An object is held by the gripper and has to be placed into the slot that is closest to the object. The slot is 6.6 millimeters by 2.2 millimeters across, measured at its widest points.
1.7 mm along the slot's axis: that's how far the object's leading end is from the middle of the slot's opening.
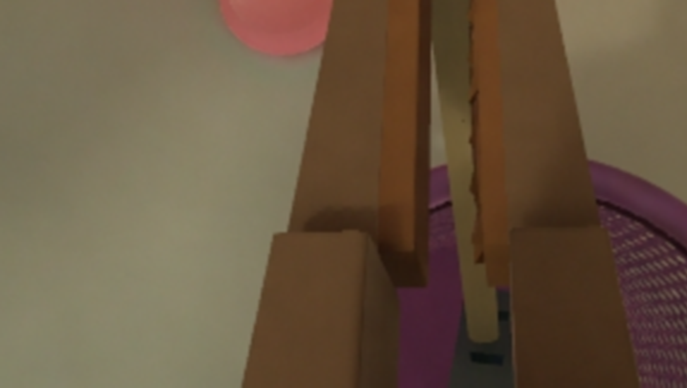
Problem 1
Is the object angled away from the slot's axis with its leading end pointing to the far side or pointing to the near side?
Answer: far side
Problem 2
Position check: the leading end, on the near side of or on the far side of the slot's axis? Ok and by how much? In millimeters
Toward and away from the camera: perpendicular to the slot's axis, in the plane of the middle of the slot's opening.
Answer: far side, 3 mm
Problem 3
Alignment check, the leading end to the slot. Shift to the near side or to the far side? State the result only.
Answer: near side
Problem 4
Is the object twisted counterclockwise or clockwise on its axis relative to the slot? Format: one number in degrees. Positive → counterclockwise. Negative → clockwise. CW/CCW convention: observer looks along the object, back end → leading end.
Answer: 9
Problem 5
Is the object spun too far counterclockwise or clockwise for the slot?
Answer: Counterclockwise
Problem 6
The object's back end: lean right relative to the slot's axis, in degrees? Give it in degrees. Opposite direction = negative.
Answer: 0
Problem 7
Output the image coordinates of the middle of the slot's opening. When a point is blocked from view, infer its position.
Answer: (486, 358)
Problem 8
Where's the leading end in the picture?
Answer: (484, 339)
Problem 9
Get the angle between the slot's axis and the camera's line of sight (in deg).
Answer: 36°
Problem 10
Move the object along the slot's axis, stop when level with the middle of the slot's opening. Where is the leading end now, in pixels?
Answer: (484, 344)
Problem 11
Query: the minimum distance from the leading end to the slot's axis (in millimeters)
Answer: 3 mm
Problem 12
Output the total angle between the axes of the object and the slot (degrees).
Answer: 14°
